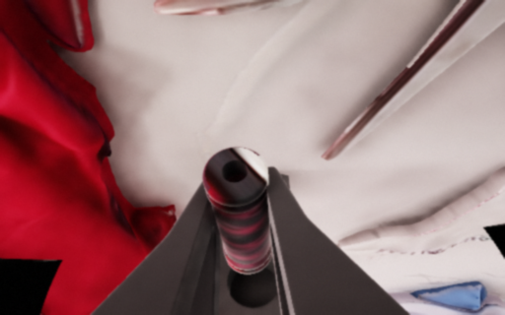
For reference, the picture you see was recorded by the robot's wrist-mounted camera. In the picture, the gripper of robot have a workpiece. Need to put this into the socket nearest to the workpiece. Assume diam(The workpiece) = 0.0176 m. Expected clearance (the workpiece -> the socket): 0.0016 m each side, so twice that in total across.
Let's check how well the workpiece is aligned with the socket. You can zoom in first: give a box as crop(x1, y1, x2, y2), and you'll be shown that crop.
crop(120, 95, 340, 315)
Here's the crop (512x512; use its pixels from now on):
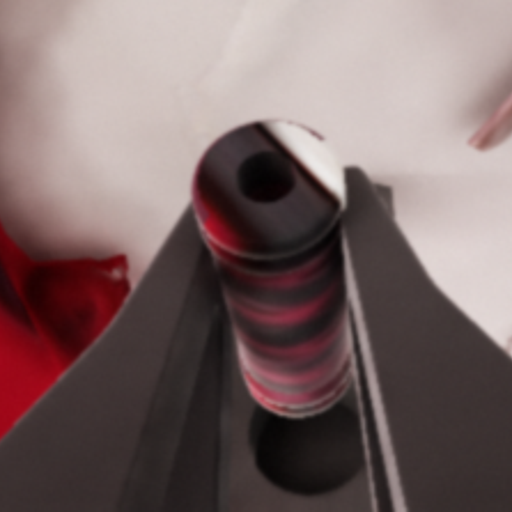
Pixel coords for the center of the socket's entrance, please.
(310, 432)
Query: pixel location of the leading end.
(298, 364)
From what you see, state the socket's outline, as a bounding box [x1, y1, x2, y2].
[248, 373, 372, 494]
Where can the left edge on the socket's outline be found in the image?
(248, 444)
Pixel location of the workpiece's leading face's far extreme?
(289, 314)
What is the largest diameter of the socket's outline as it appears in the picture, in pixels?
125 px
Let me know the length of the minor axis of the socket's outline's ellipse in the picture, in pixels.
120 px
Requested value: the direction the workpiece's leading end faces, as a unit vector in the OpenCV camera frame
[0.06, 0.57, 0.82]
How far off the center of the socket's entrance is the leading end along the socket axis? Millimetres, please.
14.9 mm
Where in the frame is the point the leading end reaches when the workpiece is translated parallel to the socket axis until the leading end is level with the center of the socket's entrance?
(305, 401)
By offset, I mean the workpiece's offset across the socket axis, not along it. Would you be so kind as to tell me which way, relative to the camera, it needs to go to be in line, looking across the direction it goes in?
Toward the camera
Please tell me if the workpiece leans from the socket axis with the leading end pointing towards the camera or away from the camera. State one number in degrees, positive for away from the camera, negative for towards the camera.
2
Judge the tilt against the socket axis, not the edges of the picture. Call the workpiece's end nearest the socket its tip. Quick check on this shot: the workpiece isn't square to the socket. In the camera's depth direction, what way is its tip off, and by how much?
Away from the camera, 2°
